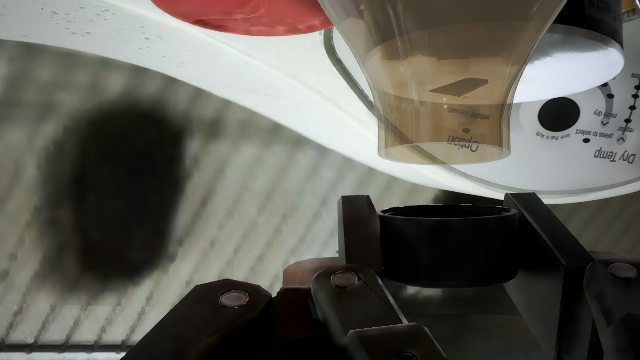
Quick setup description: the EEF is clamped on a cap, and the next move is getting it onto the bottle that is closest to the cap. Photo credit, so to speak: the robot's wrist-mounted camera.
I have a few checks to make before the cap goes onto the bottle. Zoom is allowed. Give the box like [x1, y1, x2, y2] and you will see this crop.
[310, 50, 590, 330]
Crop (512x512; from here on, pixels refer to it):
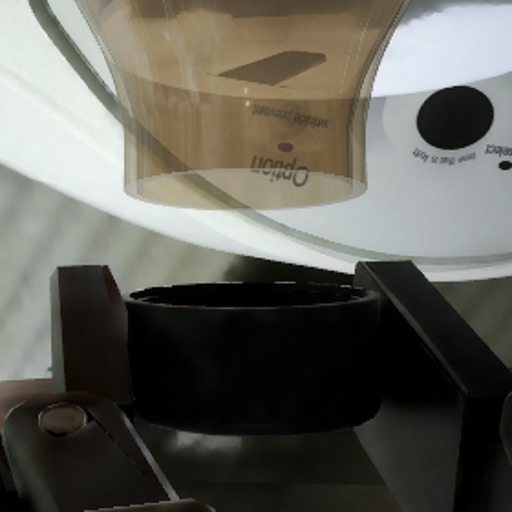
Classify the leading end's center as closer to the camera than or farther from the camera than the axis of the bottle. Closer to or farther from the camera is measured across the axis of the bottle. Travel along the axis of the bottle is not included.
farther
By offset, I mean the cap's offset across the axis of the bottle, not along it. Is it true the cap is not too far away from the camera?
No
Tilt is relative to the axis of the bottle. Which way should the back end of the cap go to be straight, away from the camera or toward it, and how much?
Toward the camera, 12 degrees.
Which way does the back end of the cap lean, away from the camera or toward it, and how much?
Away from the camera, 12 degrees.
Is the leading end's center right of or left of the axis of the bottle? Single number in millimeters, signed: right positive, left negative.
0.5
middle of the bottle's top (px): [244, 192]
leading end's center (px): [247, 293]
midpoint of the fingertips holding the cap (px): [228, 325]
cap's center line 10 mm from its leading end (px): [249, 379]
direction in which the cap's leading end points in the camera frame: [-0.03, -1.00, -0.06]
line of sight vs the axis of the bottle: 80 degrees
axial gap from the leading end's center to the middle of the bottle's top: 10.0 mm
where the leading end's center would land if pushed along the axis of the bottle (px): [248, 208]
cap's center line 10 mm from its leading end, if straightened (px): [246, 380]
